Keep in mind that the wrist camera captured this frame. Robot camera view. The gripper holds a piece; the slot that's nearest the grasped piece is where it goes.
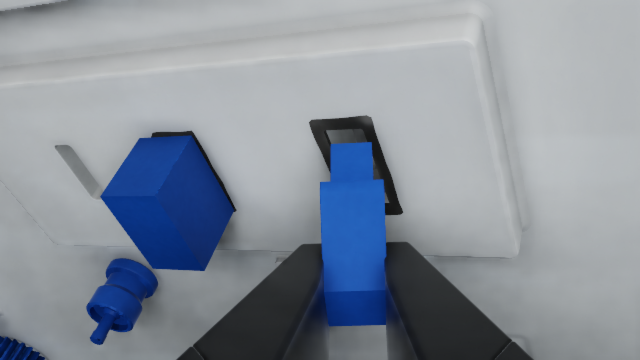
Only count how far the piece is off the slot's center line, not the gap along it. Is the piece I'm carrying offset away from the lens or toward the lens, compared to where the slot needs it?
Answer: It's offset toward the lens.
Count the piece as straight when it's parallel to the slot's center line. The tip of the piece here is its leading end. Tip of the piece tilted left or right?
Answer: Left
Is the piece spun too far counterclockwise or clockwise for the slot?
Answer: Clockwise
